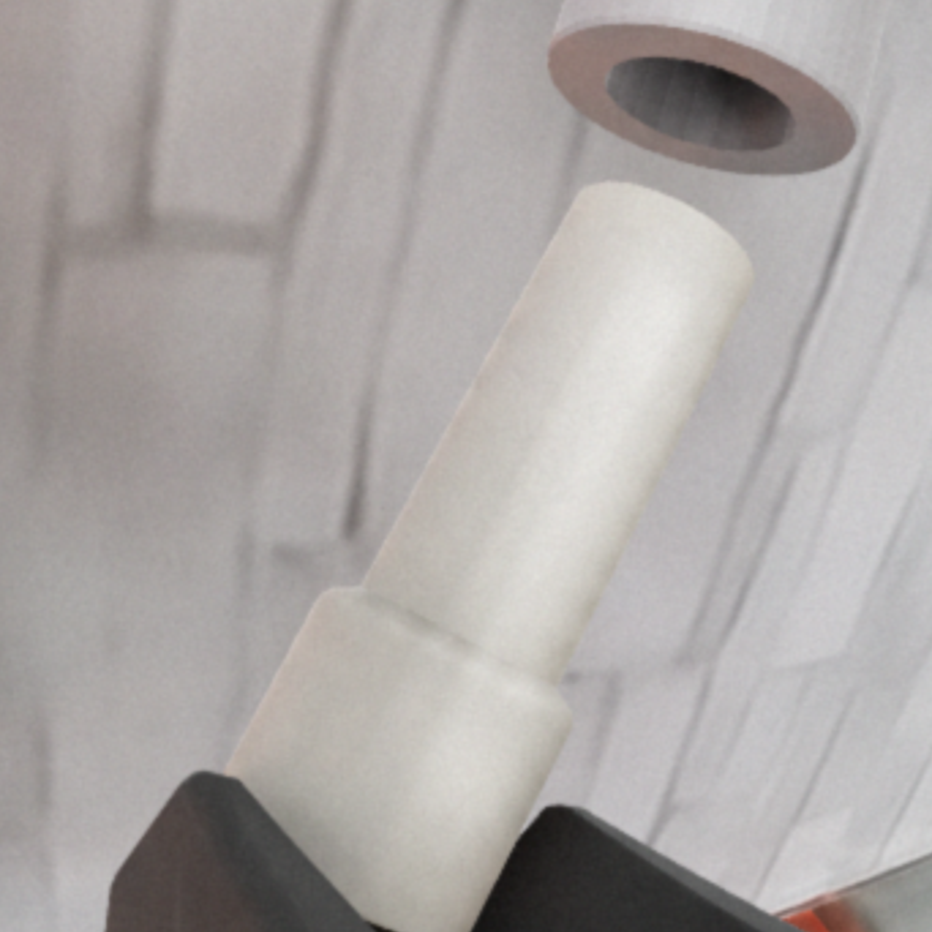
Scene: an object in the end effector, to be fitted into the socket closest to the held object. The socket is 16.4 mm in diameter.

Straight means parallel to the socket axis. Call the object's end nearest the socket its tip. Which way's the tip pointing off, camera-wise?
Away from the camera.
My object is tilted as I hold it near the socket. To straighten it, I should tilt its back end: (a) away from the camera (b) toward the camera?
a
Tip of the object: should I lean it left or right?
Left.
